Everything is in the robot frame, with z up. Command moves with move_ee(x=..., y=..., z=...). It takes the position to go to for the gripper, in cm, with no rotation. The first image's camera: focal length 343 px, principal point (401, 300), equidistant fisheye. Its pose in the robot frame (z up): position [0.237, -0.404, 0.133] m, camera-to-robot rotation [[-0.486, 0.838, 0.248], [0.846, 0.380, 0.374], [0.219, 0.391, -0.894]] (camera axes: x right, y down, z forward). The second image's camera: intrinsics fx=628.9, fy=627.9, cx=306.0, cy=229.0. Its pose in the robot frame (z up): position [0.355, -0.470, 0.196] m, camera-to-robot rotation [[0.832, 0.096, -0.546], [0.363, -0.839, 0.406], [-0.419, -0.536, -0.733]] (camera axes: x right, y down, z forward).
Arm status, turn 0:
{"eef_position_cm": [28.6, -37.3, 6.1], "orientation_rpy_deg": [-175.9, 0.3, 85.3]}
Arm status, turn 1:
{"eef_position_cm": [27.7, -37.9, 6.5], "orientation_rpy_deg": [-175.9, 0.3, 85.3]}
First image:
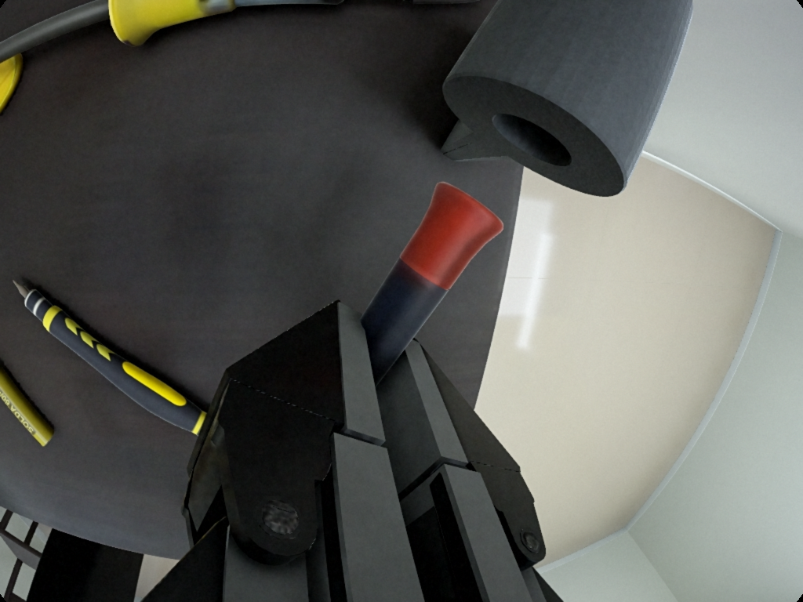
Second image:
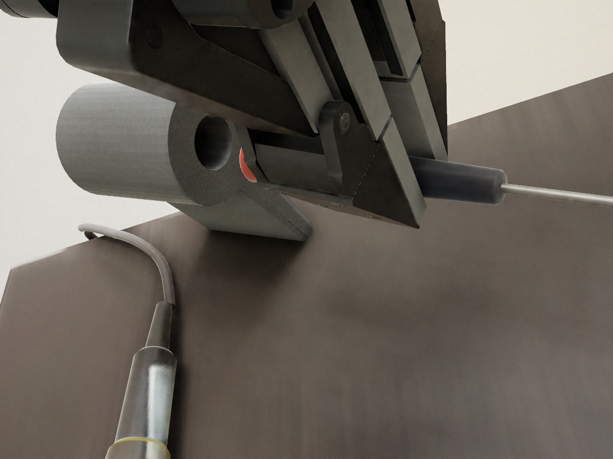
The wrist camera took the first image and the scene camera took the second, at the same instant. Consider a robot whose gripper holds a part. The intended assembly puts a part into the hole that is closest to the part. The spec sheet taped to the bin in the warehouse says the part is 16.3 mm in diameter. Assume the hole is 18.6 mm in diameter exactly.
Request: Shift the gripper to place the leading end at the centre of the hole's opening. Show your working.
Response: Now at [27.7, -37.9, 6.5]
Move by [-1.8, 0.4, 0.2]
x: 27.7 - 1.8 = 25.9
y: -37.9 + 0.4 = -37.5
z: 6.5 + 0.2 = 6.7
Answer: move_ee(x=25.9, y=-37.5, z=6.7)
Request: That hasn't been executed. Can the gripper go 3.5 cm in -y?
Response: move_ee(x=27.7, y=-41.4, z=6.5)
